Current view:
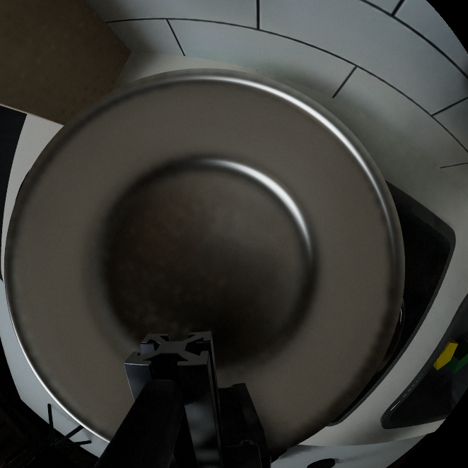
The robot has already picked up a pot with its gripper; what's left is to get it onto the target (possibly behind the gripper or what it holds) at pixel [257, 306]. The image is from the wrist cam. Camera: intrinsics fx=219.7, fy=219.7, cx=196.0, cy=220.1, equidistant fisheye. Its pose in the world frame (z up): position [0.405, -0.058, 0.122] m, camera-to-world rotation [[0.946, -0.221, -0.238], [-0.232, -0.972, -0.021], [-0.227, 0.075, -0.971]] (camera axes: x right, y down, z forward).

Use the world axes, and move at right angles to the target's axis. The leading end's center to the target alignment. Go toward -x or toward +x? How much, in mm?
+x, 20.5 mm
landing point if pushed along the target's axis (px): (209, 256)
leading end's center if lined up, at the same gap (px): (258, 328)

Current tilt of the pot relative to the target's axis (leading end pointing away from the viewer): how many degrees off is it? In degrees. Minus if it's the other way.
17

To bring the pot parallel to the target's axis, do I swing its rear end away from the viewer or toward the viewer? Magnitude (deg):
away, 17°
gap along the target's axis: 24.3 mm
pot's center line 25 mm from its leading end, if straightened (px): (185, 288)

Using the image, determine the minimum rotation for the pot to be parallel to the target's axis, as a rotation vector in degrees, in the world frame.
[14, -10, 0]

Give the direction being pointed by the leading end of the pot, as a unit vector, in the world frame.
[-0.18, -0.24, -0.95]

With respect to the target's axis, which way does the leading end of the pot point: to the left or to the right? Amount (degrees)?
left, 4°
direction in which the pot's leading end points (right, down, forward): [0.11, 0.20, 0.97]
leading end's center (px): (200, 268)

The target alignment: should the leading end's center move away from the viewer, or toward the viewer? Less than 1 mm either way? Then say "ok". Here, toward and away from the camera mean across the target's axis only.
away

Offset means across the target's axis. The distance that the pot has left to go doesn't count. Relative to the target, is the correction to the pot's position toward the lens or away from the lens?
Away from the lens

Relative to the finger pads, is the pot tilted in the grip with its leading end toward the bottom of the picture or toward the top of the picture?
down

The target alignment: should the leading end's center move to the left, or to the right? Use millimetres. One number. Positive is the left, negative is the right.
-31.9

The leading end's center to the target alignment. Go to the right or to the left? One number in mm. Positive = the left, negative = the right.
-31.9

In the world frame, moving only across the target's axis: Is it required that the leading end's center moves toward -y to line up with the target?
yes
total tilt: 17°
